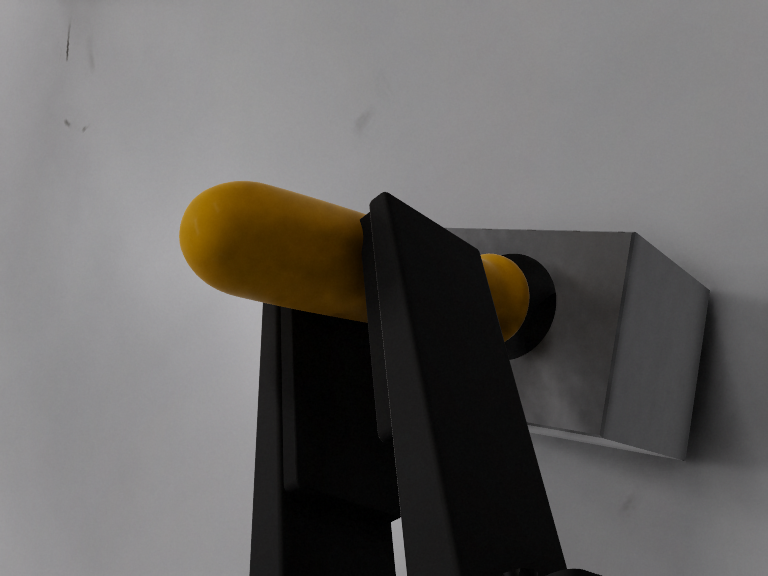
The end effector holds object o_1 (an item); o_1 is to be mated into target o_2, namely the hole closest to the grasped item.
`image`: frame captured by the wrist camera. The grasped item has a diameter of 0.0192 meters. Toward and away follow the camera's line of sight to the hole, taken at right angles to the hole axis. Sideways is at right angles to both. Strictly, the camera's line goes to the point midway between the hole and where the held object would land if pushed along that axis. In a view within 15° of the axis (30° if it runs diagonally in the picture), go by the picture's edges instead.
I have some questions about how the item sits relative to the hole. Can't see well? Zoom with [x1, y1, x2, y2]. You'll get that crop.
[230, 106, 700, 576]
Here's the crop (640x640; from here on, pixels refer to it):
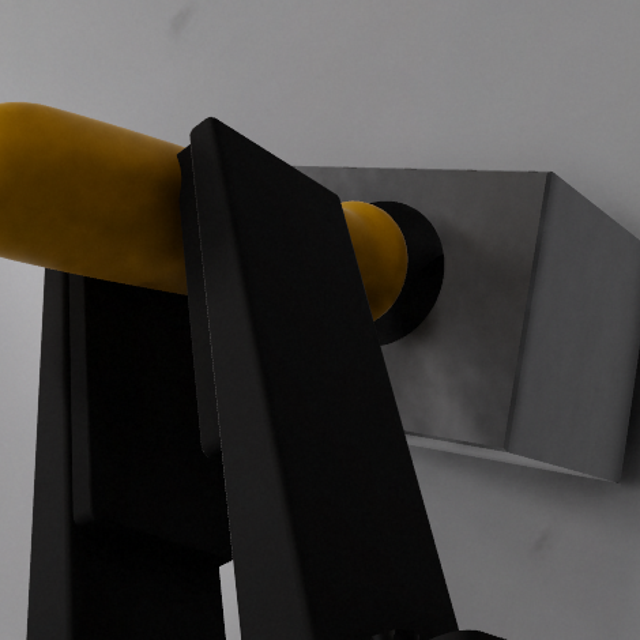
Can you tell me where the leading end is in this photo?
(357, 266)
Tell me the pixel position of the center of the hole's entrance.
(375, 273)
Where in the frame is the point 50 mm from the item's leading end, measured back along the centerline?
(125, 207)
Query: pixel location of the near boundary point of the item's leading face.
(406, 289)
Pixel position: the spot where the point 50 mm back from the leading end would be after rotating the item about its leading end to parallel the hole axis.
(151, 170)
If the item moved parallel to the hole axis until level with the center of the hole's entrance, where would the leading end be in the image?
(374, 274)
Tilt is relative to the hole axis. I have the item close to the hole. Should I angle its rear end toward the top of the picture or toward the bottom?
Top
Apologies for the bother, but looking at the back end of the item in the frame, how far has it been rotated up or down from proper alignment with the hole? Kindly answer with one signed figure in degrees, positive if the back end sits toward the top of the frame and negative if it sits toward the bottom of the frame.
-6°
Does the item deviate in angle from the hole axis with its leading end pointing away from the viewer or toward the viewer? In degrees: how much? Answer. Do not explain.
Toward, 2°
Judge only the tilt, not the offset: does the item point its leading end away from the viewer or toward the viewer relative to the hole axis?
Toward
